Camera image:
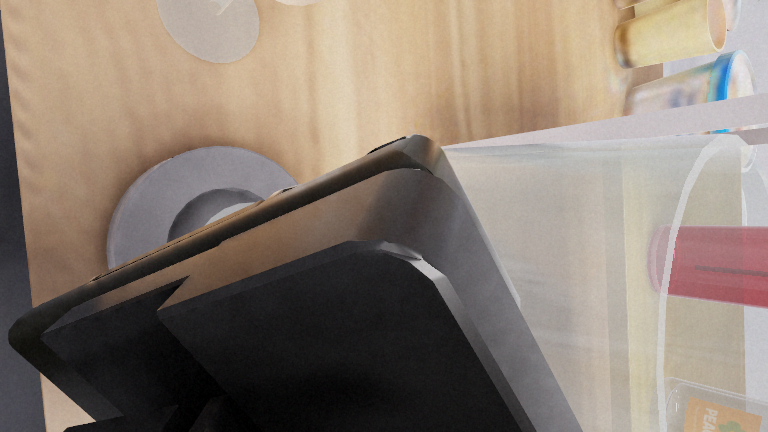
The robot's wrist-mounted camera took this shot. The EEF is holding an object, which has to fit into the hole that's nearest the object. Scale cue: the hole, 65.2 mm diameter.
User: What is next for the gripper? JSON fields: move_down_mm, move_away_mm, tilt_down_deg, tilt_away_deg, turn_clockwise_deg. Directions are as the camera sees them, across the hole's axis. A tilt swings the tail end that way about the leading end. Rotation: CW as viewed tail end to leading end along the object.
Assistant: {"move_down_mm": -5.2, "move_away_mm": -3.6, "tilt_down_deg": 1, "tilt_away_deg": 1, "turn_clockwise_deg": 0}
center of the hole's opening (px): [230, 246]
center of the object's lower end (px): [252, 261]
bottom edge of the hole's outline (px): [216, 306]
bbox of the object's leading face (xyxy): [190, 202, 305, 320]
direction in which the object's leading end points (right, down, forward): [-0.62, 0.02, 0.79]
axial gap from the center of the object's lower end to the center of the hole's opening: 24.4 mm
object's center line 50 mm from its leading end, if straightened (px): [298, 270]
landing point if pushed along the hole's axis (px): [235, 257]
